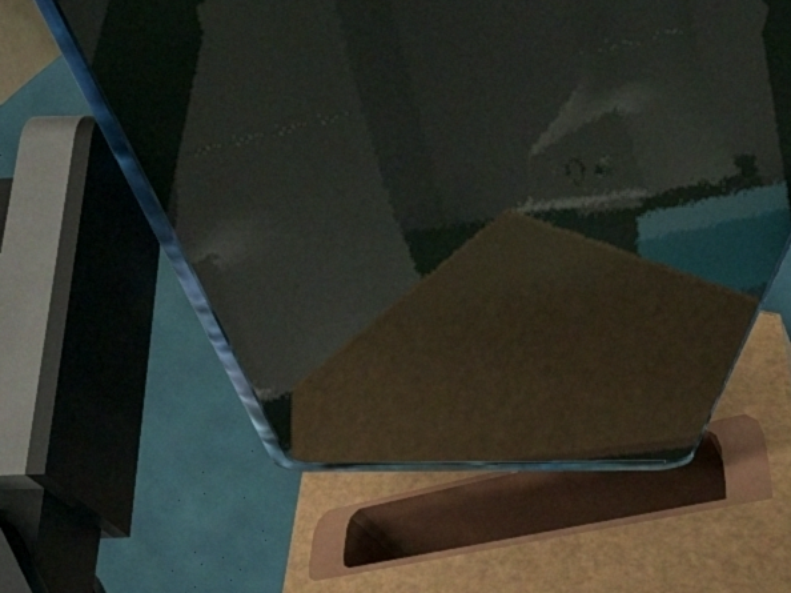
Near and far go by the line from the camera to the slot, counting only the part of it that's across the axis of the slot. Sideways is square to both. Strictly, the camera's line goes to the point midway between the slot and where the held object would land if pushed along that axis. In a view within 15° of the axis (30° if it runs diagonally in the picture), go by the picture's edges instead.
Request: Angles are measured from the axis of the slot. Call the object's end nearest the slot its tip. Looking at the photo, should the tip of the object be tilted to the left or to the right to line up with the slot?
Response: To the right.
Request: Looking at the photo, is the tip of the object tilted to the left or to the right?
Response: To the left.
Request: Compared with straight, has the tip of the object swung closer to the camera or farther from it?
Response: farther
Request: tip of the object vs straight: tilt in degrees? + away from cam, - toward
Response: +24°
